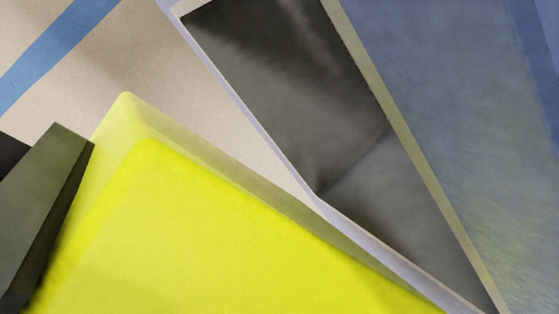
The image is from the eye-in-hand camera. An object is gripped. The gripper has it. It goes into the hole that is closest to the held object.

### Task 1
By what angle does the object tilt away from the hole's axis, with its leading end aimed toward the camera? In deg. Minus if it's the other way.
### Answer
7.1
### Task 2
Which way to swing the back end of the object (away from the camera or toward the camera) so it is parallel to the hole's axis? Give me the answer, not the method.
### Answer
Toward
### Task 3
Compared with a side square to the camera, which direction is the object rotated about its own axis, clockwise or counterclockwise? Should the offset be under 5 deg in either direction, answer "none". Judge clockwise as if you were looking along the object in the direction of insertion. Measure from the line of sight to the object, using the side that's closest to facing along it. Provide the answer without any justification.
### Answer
Clockwise
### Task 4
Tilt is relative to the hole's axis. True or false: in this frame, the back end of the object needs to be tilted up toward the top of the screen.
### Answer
True
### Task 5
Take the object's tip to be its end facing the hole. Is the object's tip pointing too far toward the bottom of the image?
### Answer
No
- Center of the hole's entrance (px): (311, 143)
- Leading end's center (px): (262, 184)
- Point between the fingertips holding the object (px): (189, 262)
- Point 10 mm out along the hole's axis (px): (268, 182)
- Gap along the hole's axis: 10.8 mm
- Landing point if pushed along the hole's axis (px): (309, 142)
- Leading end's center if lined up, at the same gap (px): (264, 185)
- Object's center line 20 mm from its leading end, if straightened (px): (170, 268)
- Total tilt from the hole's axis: 15.5 deg
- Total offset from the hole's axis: 0.5 mm
